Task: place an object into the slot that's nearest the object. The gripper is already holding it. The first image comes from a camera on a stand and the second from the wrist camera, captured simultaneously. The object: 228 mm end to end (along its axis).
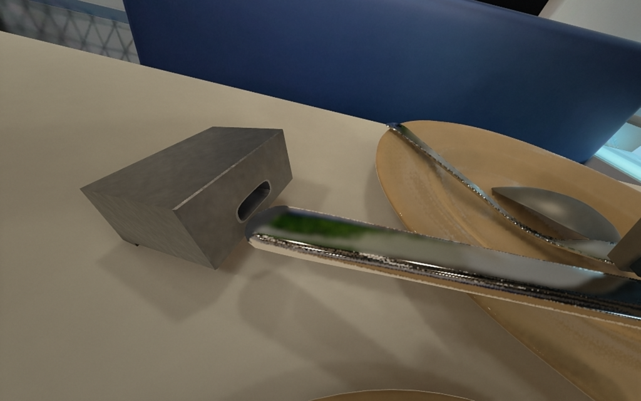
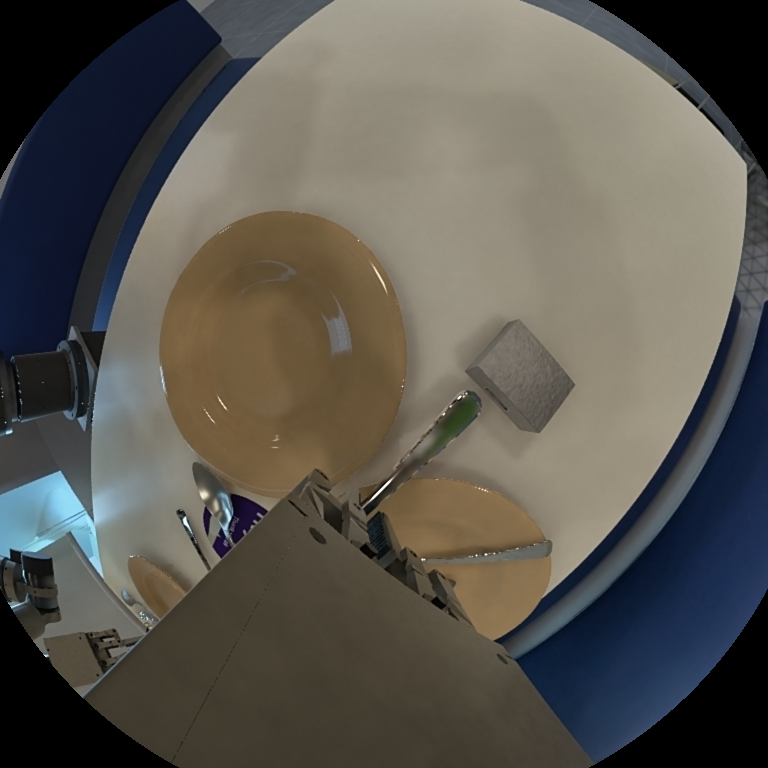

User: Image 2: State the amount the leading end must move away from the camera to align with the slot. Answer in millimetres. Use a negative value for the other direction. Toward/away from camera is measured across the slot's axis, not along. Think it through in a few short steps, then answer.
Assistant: Image 2: leading end at (477, 395), slot at (496, 399)
Image 1: leading end at (253, 220), slot at (255, 199)
Let g be the gap along the axis, d the offset away from image 2's camera, and s the offset to the right in image 2
s ≈ -11.1 mm
In image 2 it looks 6.4 mm out along the axis: 0.96 g + 0.28 d + 0.01 s = 6.4
In image 1 it looks 7.0 mm across the axis (down is positive): 0.53 d - 0.85 s = 7.0
Solving: g = 8.1 mm, d = -4.6 mm
=> 4.6
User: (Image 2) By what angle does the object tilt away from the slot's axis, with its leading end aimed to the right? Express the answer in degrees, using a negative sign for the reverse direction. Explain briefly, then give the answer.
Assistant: Leading end at (477, 395)
50 mm back along its center line: (420, 454)
If it were straight, that would be at (421, 454)
The difference has a component of 0.8 px to the left
At about 1.65 px/mm, that's 0.8 / 1.65 = 0.5 mm
Its rear end leans asin(0.5 / 50) = 1° that way, so its leading end points to the right
=> 1
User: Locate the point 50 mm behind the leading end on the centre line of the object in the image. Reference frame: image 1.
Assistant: (418, 256)
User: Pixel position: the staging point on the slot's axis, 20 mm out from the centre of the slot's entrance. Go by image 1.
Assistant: (301, 207)
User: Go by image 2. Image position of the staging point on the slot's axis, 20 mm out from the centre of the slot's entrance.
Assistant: (476, 422)
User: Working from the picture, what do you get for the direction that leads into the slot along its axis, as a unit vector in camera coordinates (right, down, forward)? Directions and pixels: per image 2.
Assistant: [0.70, -0.71, 0.07]
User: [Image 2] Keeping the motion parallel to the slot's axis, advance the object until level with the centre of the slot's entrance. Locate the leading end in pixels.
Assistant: (485, 386)
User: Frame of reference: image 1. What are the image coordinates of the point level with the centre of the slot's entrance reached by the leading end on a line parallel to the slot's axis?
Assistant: (234, 216)
